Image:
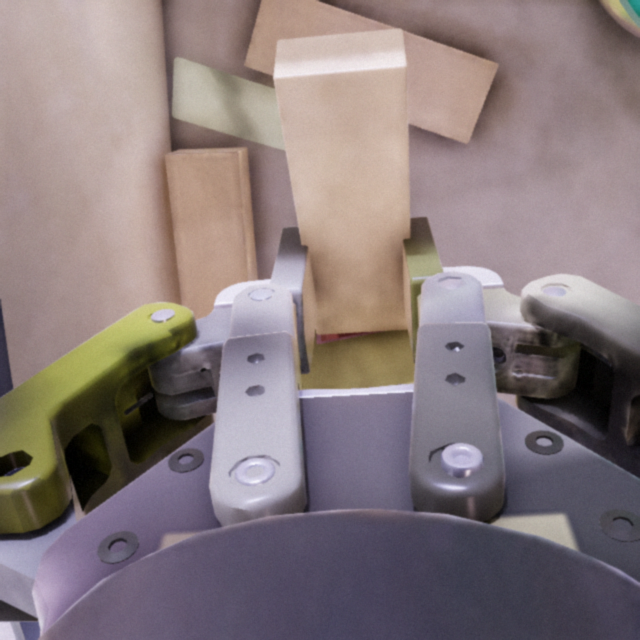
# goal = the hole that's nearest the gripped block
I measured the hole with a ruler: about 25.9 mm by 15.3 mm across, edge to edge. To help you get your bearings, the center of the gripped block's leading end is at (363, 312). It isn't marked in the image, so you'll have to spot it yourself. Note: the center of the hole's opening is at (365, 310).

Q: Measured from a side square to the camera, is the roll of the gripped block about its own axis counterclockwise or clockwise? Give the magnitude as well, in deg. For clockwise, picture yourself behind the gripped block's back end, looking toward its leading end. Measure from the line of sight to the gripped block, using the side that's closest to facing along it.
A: Clockwise, 2 deg
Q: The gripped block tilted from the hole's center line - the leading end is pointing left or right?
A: Left
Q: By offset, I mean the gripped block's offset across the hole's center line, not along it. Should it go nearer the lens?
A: No
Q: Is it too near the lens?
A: Yes
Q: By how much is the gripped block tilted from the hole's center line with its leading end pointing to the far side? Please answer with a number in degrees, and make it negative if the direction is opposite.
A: 0
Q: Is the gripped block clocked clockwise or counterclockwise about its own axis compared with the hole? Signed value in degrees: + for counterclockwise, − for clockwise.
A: -1
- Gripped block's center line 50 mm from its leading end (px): (349, 159)
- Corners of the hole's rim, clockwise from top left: (320, 298), (409, 279), (414, 322), (320, 341)
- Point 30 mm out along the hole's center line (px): (334, 236)
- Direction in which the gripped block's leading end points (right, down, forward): [0.11, 0.66, 0.74]
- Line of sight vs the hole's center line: 41 deg
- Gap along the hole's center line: 2.8 mm
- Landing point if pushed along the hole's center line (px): (366, 318)
